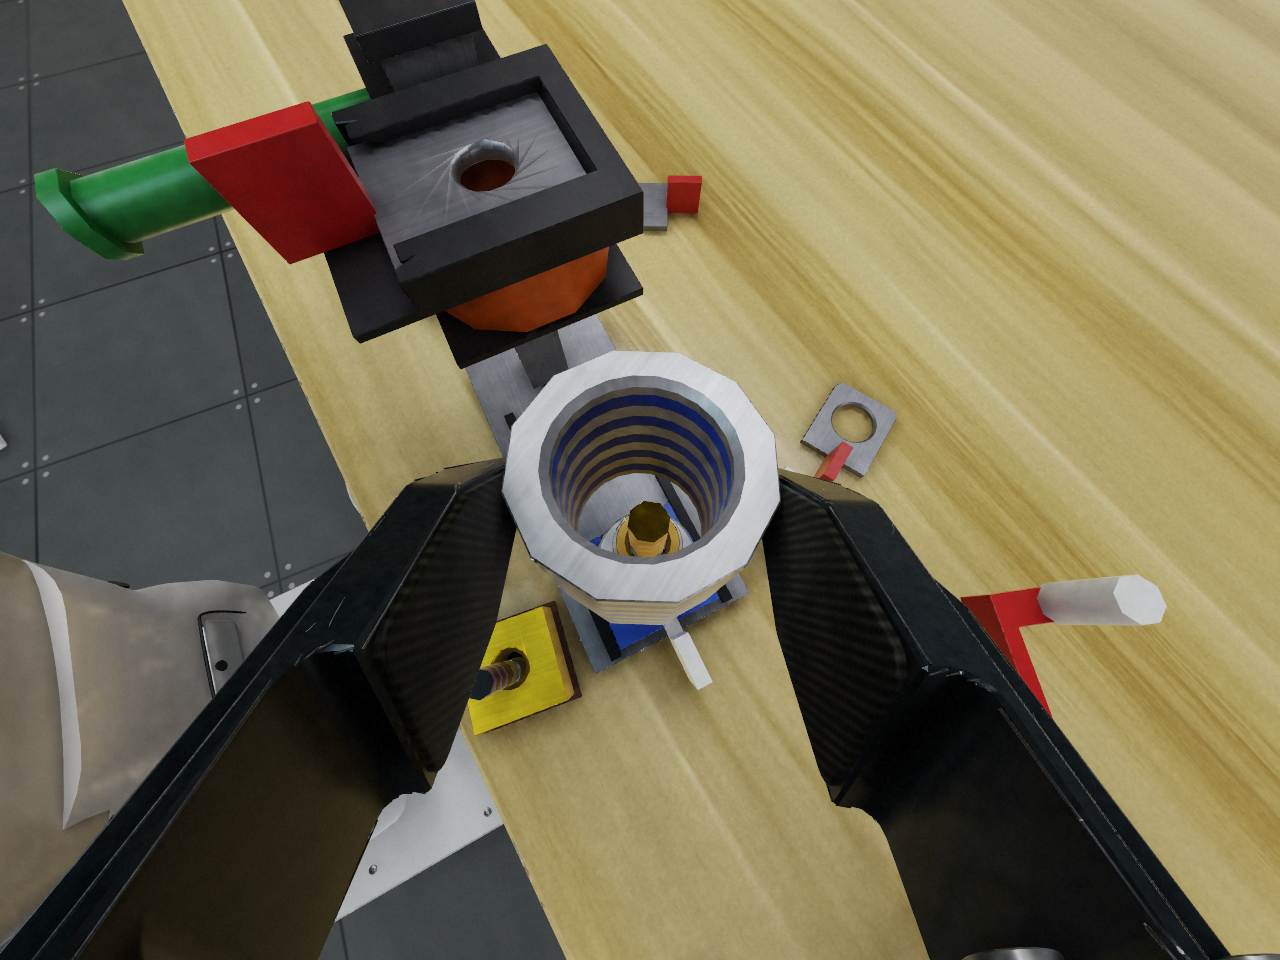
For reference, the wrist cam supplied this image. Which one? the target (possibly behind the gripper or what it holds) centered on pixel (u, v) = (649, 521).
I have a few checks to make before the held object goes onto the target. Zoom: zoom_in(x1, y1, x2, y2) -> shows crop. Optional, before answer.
zoom_in(590, 440, 840, 690)
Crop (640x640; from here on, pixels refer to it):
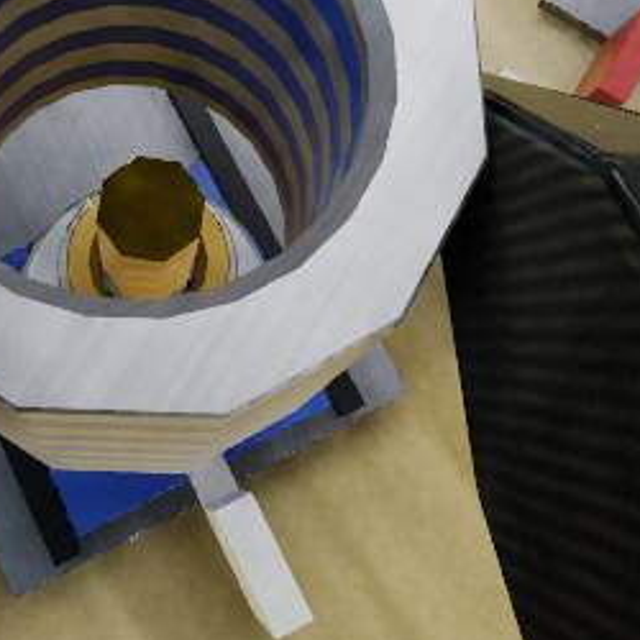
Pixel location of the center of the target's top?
(151, 209)
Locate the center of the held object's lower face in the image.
(126, 234)
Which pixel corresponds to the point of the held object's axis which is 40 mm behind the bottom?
(132, 79)
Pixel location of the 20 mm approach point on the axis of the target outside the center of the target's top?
(154, 162)
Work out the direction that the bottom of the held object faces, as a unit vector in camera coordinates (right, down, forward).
[-0.01, 0.38, 0.93]
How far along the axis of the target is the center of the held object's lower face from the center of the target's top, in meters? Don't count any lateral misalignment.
Unclear when looking along the axis: about 0.0000 to 0.0090 m. A side view would help.
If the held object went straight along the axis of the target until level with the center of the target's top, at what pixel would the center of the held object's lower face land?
(126, 246)
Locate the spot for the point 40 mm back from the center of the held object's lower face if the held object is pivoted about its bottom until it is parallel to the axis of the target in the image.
(123, 122)
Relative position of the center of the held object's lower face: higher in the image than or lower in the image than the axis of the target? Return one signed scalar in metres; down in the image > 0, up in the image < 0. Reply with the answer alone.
0.0040
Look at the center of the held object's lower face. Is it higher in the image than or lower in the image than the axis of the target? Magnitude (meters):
lower, 0.0040 m
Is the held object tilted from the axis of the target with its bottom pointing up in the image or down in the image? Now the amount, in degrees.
down, 4°
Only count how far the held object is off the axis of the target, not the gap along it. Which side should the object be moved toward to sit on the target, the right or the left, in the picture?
right
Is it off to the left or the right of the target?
left
